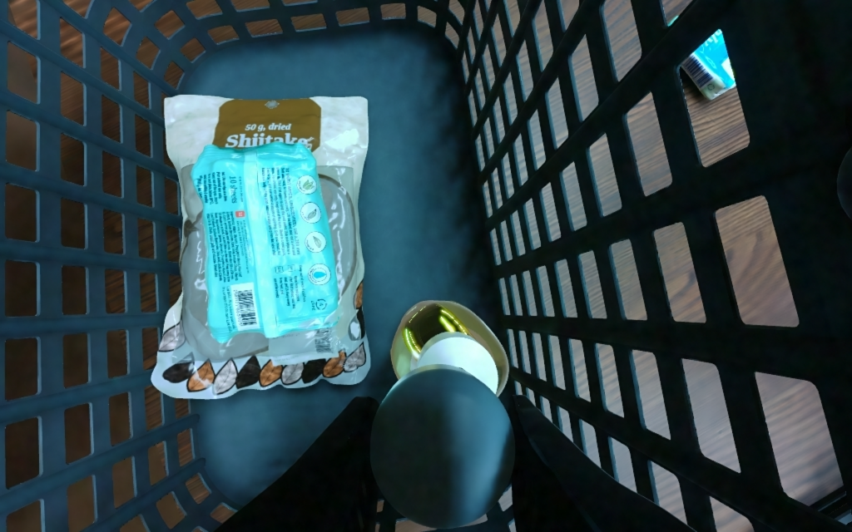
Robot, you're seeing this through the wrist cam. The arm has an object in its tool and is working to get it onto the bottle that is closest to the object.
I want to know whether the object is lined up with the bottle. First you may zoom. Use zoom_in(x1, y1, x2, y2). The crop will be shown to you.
zoom_in(340, 252, 620, 532)
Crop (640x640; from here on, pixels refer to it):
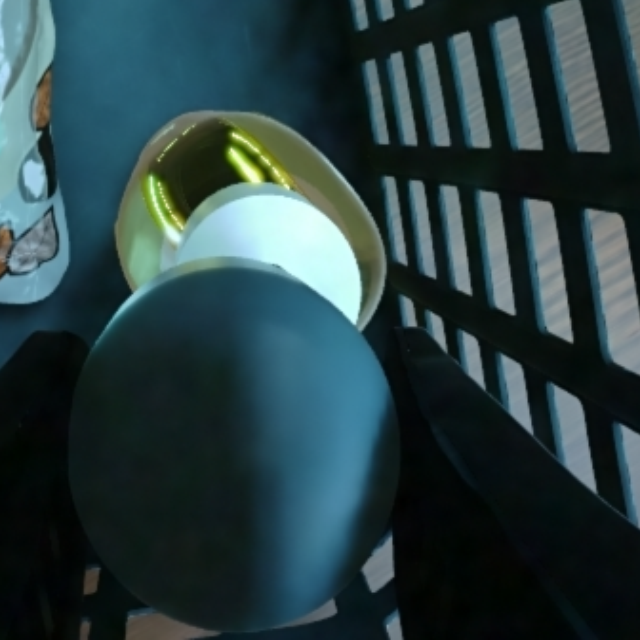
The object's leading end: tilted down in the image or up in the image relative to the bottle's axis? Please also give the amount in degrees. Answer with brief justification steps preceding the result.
Leading end at [226, 399]
20 mm back along its center line: [233, 441]
If it were straight, that would be at [231, 467]
The difference has a component of 25.7 px up in the image
At about 10.67 px/mm, that's 25.7 / 10.67 = 2.4 mm
Its rear end leans asin(2.4 / 20) = 7° that way, so its leading end points down in the image
=> down, 7°
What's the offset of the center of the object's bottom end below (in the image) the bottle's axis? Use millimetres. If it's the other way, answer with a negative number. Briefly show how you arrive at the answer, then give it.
Leading end at [226, 399], bottle at [267, 290]
Gap along the axis ≈ 19.1 mm
Pushed straight on, it lands at [222, 356]
Its miss has a component of 65.1 px down in the image
Scale that way ≈ 7.05 px/mm
Offset = 65.1 / 7.05 = 9.2 mm
=> 9.2
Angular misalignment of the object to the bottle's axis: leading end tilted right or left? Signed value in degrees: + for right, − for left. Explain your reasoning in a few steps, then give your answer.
Leading end at [226, 399]
20 mm back along its center line: [233, 441]
If it were straight, that would be at [231, 467]
The difference has a component of 1.4 px right
At about 10.17 px/mm, that's 1.4 / 10.17 = 0.1 mm
Its rear end leans asin(0.1 / 20) = 0° that way
=> 0
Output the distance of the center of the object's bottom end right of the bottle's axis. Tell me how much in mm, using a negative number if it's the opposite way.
-6.6
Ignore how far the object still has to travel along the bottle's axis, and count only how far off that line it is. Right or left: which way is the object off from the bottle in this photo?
It's off to the left.
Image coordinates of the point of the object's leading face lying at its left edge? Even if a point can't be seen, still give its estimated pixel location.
[87, 399]
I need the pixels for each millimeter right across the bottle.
6.8
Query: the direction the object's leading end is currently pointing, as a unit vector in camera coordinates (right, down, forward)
[0.00, 0.23, 0.97]
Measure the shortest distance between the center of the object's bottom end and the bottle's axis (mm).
11.3 mm
